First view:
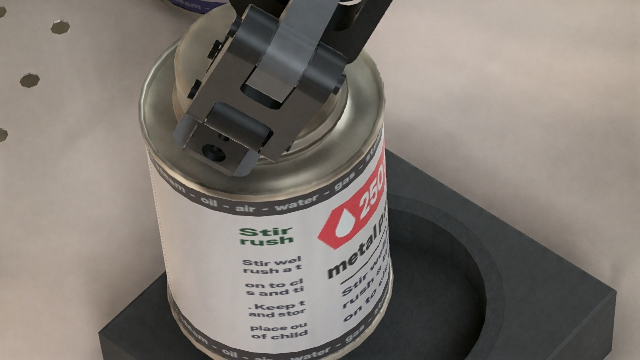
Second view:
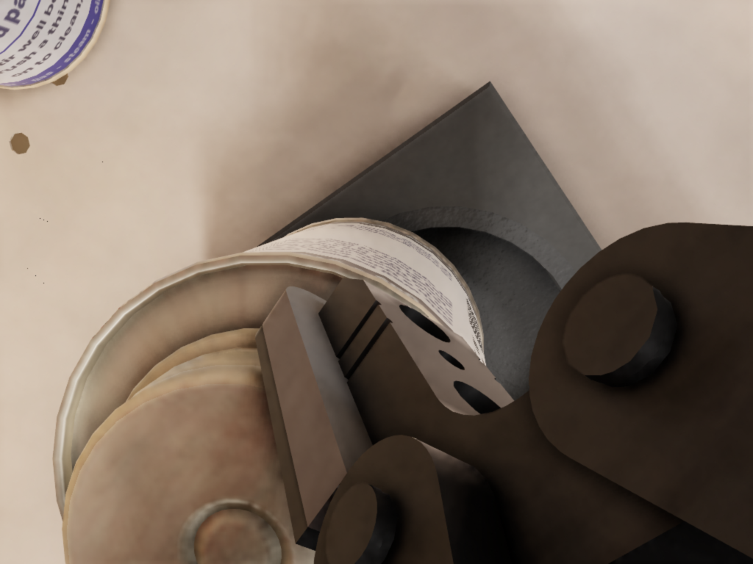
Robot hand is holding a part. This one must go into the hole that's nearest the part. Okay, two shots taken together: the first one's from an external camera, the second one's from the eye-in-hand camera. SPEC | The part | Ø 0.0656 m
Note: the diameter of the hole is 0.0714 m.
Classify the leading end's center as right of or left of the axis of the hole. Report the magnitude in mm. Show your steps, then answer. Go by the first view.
Leading end at [280, 281], hole at [364, 301]
Gap along the axis ≈ 10.9 mm
Pushed straight in, it lands at [282, 304]
Its miss has a component of 82.2 px left
Scale that way ≈ 3.4 px/mm
Offset = 82.2 / 3.4 = 24.2 mm
=> Left, 24.2 mm
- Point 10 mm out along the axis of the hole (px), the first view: [363, 280]
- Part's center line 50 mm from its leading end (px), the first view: [268, 171]
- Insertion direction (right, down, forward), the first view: [0.04, 0.63, 0.77]
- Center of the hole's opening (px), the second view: [445, 359]
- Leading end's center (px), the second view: [353, 346]
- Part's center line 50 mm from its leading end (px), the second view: [315, 413]
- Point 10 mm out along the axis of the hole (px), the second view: [445, 370]
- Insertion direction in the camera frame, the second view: [0.10, -0.16, 0.98]
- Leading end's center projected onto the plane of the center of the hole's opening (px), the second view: [359, 336]
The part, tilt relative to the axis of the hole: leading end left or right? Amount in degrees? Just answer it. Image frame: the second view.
0 degrees
